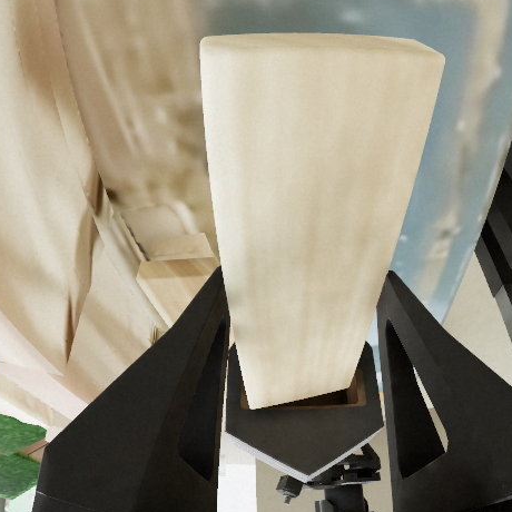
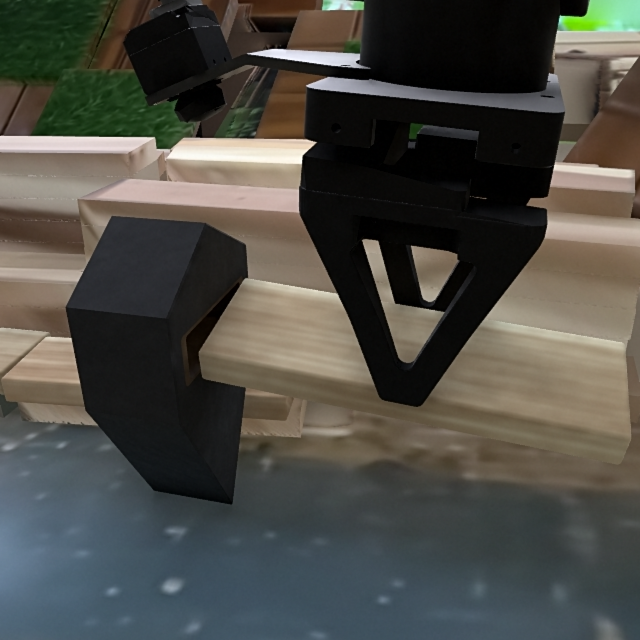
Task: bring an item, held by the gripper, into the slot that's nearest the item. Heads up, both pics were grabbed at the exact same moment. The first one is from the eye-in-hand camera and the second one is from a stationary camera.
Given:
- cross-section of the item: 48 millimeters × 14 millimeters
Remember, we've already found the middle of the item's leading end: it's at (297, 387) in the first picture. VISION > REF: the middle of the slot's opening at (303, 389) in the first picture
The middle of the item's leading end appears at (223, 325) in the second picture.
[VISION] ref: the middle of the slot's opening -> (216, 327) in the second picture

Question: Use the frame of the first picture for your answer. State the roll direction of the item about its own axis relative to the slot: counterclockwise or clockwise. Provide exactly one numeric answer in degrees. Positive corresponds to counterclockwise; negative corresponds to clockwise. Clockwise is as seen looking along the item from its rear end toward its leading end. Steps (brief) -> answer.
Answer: Across its leading end, its midline runs from (247, 397) to (345, 375)
Matched to the slot, that would run from (246, 387) to (348, 385)
So it's rolled about 13° counterclockwise
Final answer: 13
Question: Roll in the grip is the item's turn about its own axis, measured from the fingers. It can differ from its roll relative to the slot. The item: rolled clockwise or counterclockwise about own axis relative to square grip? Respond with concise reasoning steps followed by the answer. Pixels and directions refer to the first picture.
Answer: Across its leading end, its midline runs from (247, 397) to (345, 375)
Square in the fingers, that would run from (246, 385) to (348, 386)
So it's rolled about 15° counterclockwise
Final answer: Counterclockwise
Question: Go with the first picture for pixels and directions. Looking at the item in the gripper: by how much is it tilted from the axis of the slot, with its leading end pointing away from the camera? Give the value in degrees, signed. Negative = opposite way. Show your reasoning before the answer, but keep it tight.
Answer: If it were straight, the item would be seen about 20° from end-on
It's seen about 24° from end-on
Its rear end leans 24 - 20 = 4° away from the camera, so its leading end points toward the camera
Final answer: -4
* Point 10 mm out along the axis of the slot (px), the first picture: (304, 382)
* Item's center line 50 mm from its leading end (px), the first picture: (301, 331)
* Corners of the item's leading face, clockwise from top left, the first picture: (244, 384), (340, 363), (350, 388), (250, 410)
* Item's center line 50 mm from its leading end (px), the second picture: (348, 348)
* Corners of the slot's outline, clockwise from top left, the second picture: (239, 281), (242, 319), (190, 380), (185, 337)
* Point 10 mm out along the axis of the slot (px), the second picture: (240, 330)
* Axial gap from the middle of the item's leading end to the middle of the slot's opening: 1.9 mm
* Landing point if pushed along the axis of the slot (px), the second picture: (219, 325)
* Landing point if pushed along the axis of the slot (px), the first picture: (297, 388)
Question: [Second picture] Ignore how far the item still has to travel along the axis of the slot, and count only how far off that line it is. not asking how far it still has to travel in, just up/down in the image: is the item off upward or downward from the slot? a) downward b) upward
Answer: b
